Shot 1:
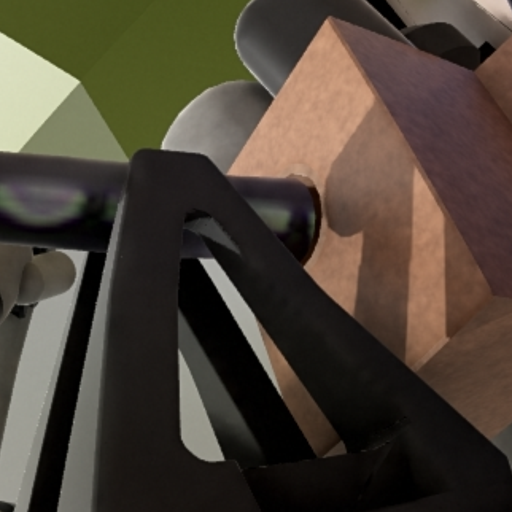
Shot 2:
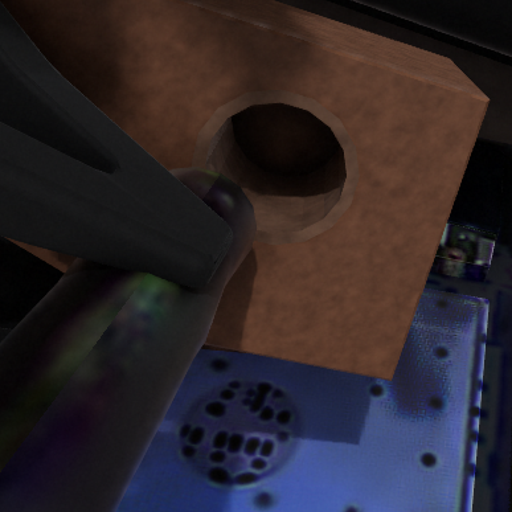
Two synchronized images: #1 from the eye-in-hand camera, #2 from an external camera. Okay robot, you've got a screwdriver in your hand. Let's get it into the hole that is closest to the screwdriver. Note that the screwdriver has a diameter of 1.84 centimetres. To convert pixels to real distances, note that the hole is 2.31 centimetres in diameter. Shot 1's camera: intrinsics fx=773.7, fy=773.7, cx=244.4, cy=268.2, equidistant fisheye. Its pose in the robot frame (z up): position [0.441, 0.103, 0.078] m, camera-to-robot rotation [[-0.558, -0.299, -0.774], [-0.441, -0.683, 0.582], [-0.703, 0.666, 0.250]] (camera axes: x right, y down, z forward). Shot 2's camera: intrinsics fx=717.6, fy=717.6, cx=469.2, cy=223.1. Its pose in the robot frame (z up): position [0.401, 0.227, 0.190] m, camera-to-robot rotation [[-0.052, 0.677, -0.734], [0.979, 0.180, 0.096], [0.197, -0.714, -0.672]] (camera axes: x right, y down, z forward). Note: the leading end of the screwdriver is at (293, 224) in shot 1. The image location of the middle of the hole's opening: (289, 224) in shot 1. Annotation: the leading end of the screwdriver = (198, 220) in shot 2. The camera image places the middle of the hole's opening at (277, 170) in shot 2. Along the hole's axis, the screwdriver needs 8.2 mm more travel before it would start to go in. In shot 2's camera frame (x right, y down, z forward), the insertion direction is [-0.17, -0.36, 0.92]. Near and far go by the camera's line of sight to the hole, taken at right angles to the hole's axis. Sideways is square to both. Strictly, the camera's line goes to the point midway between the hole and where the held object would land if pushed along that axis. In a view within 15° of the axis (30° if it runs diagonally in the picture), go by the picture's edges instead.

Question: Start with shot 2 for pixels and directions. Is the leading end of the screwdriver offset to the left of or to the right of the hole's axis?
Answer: Left

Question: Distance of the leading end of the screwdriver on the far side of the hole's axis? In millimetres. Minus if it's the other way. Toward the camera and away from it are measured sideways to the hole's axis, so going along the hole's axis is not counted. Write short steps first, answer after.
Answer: Shot 2: leading end at (198, 220), hole at (277, 170)
Shot 1: leading end at (293, 224), hole at (289, 224)
Let g be the gap along the axis, d the offset away from shot 2's camera, and s the offset to the right in shot 2
s ≈ -8.9 mm
In shot 2 it looks 11.0 mm out along the axis: 0.3 g + 0.95 d + 0.11 s = 11.0
In shot 1 it looks -0.7 mm out along the axis: 0.83 g - 0.41 d + 0.38 s = -0.7
Solving: g = 8.2 mm, d = 10.0 mm
Answer: +10.0

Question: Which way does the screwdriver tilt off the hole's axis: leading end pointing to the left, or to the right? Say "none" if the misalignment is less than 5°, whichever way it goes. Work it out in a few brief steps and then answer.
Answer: Leading end at (198, 220)
50 mm back along its center line: (84, 383)
If it were straight, that would be at (109, 403)
The difference has a component of 30.6 px to the left
At about 11.18 px/mm, that's 30.6 / 11.18 = 2.7 mm
Its back end leans asin(2.7 / 50) = 3° that way, so its leading end points to the right
Answer: none

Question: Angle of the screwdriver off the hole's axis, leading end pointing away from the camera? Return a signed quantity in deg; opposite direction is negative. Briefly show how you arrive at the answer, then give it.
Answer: Leading end at (198, 220)
50 mm back along its center line: (84, 383)
If it were straight, that would be at (109, 403)
The difference has a component of 13.5 px nearer to the camera
At about 8.83 px/mm, that's 13.5 / 8.83 = 1.5 mm
Its back end leans asin(1.5 / 50) = 2° that way, so its leading end points further from the camera
Answer: +2
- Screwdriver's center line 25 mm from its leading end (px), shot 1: (183, 213)
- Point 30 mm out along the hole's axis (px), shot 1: (169, 204)
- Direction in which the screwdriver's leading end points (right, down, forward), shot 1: [0.85, 0.05, 0.53]
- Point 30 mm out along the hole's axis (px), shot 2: (261, 235)
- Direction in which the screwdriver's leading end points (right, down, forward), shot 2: [-0.14, -0.31, 0.94]
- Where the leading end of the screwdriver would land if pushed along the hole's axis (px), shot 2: (206, 203)
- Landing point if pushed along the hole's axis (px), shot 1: (325, 229)
